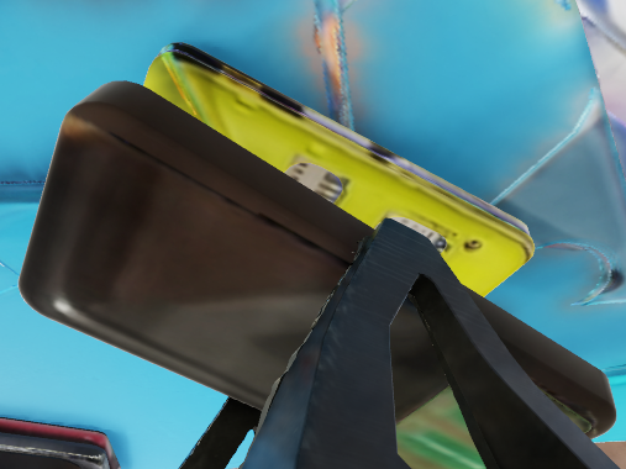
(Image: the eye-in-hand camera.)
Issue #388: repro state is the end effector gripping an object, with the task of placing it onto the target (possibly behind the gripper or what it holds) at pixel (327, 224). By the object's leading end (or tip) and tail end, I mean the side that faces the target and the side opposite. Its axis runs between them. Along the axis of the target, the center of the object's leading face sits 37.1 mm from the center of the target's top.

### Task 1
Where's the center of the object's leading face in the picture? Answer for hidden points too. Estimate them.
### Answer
(325, 322)
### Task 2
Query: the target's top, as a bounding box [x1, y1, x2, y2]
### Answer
[107, 47, 547, 336]
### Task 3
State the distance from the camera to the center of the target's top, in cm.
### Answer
16.8 cm
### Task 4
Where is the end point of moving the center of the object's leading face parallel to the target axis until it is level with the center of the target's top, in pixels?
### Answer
(336, 223)
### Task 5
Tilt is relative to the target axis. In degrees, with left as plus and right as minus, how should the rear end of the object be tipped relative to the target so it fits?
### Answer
-4°
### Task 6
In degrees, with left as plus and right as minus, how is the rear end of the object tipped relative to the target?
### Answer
+4°
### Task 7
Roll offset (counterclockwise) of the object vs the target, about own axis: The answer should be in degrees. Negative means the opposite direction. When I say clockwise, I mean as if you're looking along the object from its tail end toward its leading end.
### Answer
-4
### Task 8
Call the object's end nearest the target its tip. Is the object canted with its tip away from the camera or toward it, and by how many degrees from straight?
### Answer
Tip away from the camera, 4°
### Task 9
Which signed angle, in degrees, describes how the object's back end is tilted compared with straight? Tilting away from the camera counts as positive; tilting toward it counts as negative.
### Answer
-4°
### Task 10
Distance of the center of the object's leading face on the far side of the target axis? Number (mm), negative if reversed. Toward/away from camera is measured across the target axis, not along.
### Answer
-0.7
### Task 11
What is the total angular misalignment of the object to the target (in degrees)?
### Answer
6°
